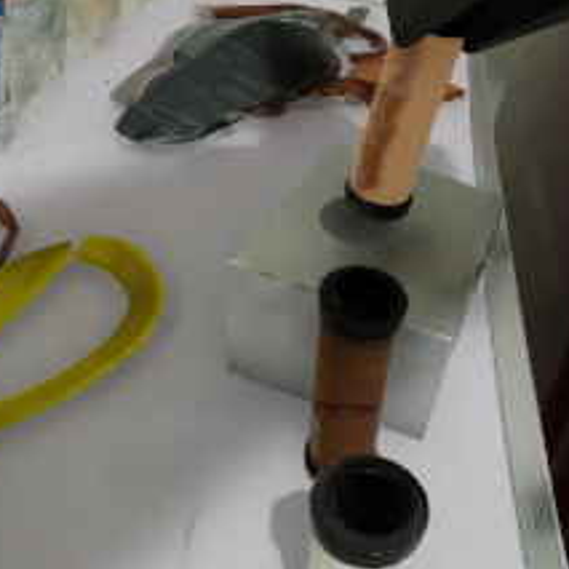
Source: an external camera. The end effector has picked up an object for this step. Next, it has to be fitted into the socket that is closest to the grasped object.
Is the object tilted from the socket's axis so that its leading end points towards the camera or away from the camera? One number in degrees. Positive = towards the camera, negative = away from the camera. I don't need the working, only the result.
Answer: +1.9
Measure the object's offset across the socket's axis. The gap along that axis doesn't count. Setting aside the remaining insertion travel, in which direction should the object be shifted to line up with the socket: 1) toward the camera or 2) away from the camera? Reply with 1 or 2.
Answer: 1
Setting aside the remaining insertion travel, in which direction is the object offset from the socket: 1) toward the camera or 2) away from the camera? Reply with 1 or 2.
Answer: 2
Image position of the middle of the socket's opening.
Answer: (361, 220)
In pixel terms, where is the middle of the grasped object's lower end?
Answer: (376, 203)
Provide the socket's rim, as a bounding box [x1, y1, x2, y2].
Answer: [319, 196, 402, 246]
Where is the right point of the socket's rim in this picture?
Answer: (403, 228)
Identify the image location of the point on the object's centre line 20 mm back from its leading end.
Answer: (392, 136)
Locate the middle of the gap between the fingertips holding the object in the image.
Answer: (429, 28)
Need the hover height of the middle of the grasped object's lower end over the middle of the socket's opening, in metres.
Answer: 0.0047
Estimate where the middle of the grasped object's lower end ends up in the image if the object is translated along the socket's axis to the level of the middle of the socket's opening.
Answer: (372, 218)
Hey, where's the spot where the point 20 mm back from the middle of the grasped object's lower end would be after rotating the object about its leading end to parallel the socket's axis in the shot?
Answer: (391, 137)
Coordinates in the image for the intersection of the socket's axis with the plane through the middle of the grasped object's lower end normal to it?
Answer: (364, 205)
